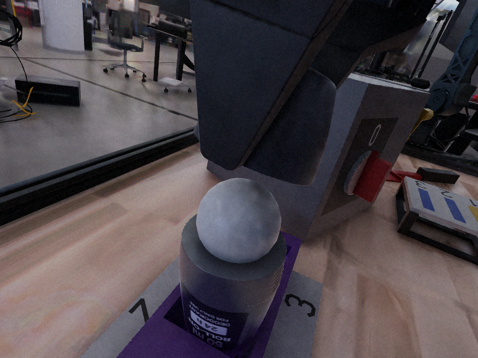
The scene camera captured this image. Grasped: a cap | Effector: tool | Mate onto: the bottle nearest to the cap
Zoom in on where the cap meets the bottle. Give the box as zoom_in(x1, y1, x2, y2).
zoom_in(140, 80, 320, 260)
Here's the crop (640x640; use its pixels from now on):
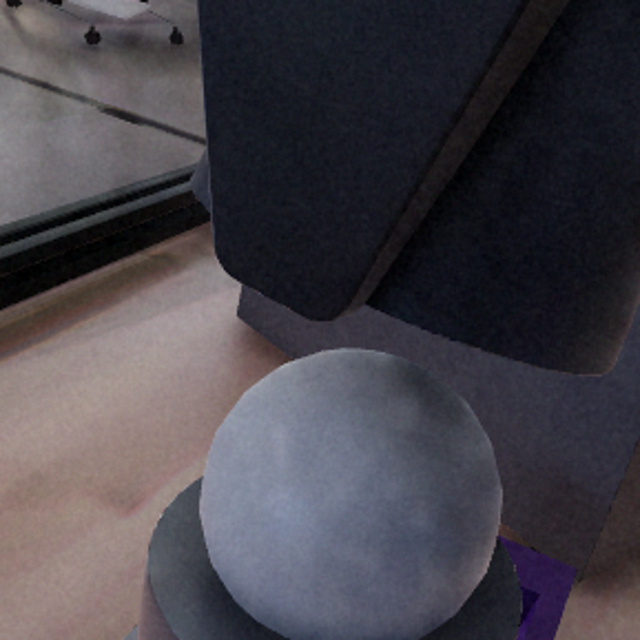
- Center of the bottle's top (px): (382,371)
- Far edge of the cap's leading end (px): (406,234)
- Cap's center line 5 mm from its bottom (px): (424,222)
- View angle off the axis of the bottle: 63°
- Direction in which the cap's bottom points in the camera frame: [-0.39, 0.88, 0.27]
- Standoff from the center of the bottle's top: 12 mm
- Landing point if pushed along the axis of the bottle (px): (378,368)
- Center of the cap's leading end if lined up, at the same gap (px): (408,270)

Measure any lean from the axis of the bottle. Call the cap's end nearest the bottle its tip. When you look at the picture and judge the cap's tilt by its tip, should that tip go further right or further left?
The tip should go further right.

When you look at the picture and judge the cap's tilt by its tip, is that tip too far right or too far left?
The tip is too far left.

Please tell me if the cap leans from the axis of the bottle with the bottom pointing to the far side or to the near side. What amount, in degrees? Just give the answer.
Near side, 11°
